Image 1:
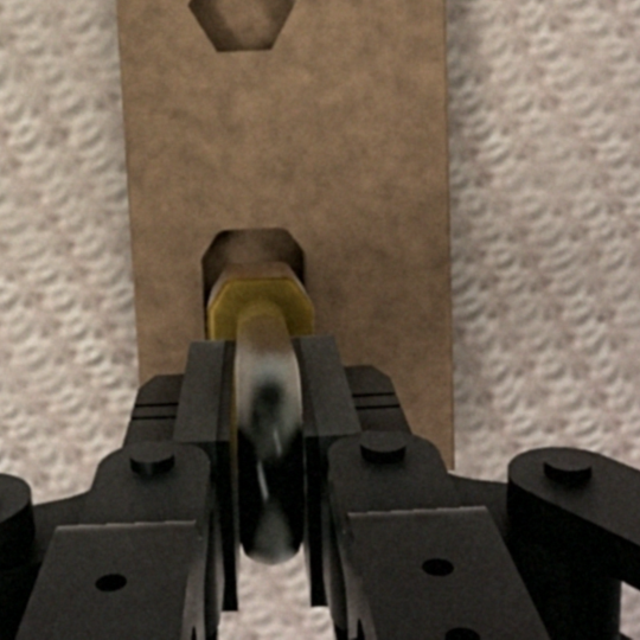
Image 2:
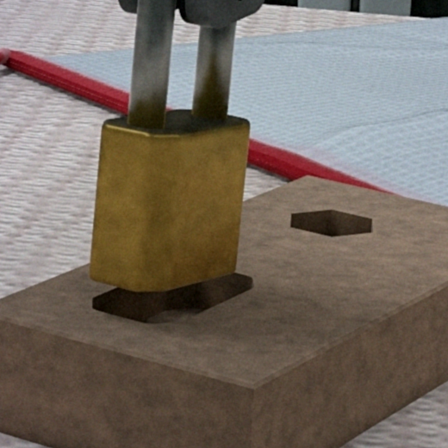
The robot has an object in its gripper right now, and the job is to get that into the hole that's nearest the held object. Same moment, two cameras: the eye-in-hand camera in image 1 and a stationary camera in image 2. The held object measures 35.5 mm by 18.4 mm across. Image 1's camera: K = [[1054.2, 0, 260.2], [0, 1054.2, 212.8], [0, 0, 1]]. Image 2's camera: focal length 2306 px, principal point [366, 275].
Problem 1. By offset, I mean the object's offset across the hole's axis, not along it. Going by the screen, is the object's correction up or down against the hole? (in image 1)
The correction is up on the screen.
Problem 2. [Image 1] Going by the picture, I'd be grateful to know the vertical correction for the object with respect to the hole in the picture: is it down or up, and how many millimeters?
Up, 4.6 mm
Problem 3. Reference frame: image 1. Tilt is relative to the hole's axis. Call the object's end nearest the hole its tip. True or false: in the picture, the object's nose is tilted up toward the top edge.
False
